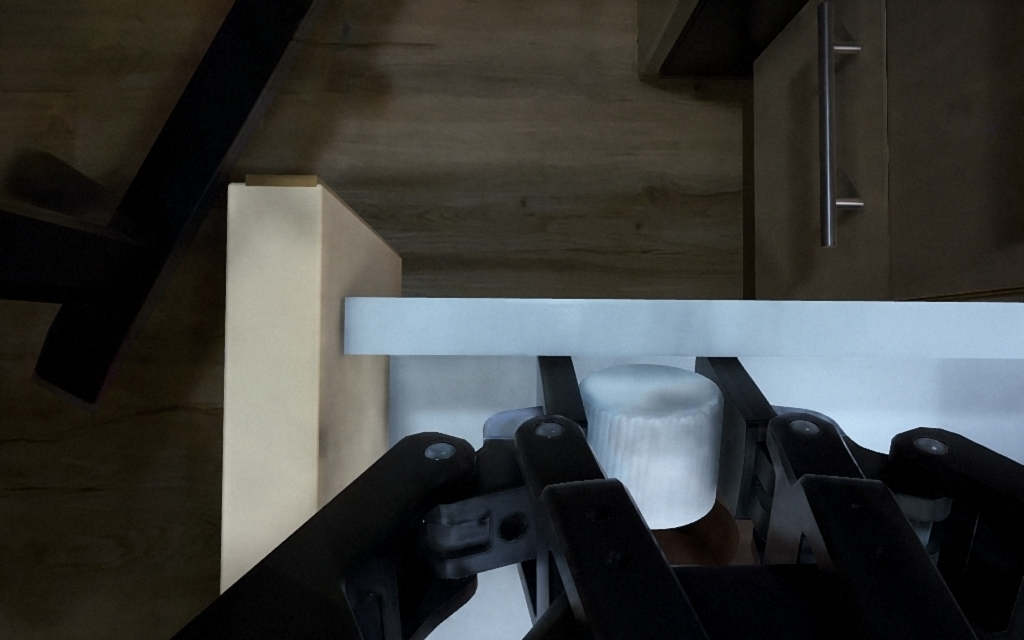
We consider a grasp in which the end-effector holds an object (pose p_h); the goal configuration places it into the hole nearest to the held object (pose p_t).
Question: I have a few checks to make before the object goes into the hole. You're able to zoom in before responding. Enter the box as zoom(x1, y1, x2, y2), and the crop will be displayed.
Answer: zoom(400, 230, 810, 640)
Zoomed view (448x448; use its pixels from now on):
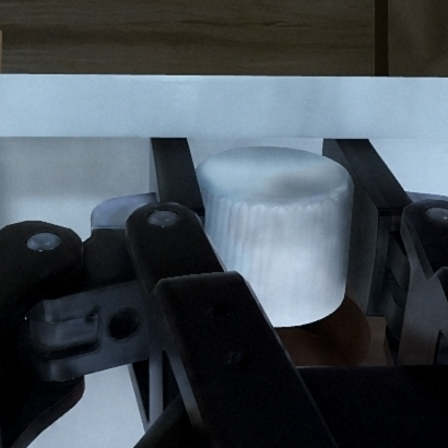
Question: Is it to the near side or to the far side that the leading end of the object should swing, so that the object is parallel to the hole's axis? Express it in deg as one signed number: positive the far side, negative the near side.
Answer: 8
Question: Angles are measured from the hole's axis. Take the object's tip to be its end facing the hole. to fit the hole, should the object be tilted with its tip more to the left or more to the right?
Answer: left
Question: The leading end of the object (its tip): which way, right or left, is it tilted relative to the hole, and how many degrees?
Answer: Right, 3°
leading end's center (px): [263, 283]
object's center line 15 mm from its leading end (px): [266, 212]
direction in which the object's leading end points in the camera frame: [0.01, 0.96, 0.27]
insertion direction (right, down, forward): [-0.01, 0.91, 0.41]
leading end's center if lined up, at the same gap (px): [292, 286]
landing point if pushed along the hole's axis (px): [260, 318]
